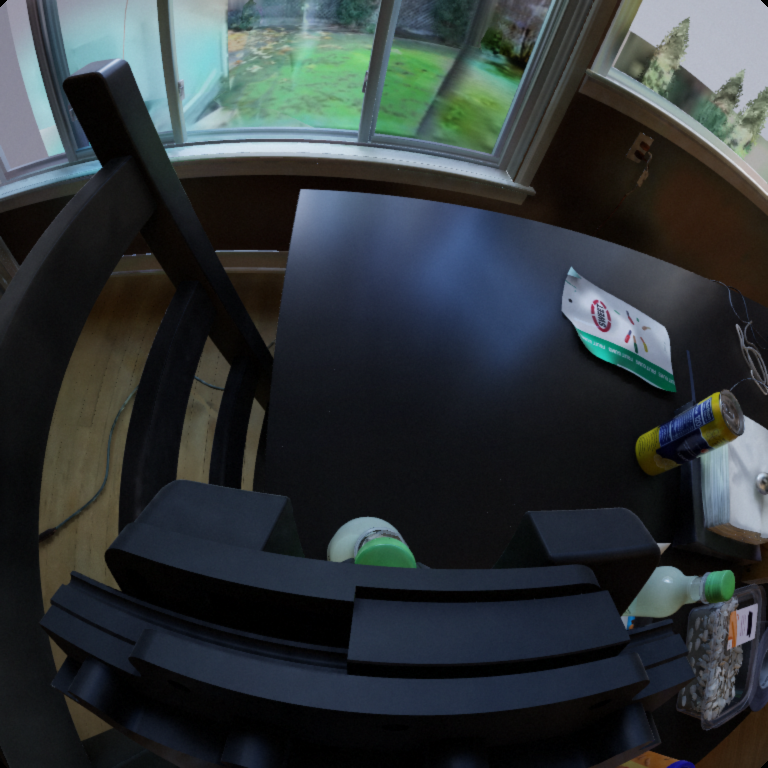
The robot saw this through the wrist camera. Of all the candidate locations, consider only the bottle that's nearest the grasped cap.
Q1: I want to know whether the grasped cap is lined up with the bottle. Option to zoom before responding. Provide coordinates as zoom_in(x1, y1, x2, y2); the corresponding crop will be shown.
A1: zoom_in(310, 480, 440, 610)
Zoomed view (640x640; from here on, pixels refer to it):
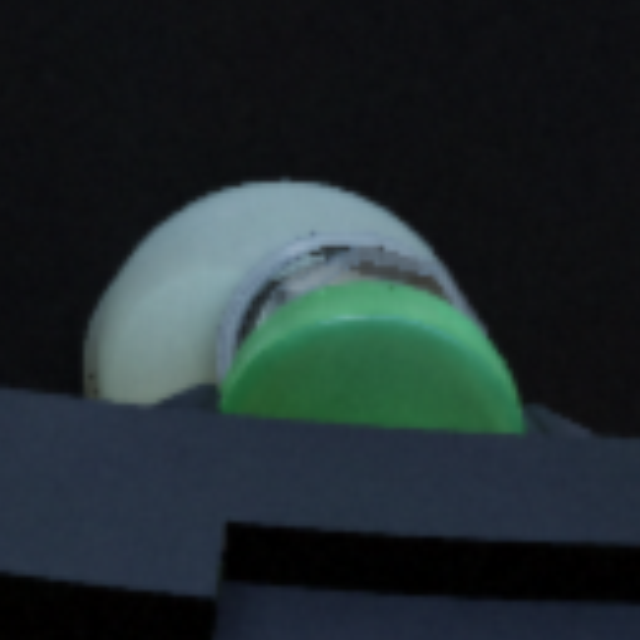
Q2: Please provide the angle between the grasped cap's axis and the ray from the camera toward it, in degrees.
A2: 12
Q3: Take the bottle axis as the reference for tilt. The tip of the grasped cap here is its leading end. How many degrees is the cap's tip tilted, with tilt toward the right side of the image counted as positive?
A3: 9°
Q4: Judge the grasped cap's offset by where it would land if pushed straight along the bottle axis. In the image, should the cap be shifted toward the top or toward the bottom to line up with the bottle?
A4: Toward the top
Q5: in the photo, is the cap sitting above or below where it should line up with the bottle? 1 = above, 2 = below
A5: 2
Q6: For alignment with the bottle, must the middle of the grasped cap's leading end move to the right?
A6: yes
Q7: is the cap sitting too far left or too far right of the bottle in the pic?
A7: too far left
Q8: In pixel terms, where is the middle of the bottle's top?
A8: (380, 353)
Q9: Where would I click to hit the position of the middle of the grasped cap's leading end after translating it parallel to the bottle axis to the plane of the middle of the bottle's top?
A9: (351, 421)
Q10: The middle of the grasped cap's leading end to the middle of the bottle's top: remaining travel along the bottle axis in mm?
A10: Hard to tell from nearly end-on: roughly 0 to 16 mm. A side view would help.
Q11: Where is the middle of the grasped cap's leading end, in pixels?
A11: (367, 422)
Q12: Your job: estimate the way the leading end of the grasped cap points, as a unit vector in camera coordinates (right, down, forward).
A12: [-0.01, 0.29, 0.96]
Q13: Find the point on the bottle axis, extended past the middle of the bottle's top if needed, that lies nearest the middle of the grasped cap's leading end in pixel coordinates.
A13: (396, 351)
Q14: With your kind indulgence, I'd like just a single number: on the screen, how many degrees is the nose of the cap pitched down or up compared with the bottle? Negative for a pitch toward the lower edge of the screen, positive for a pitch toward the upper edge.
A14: +10°
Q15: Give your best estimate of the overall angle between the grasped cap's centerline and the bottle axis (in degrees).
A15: 14
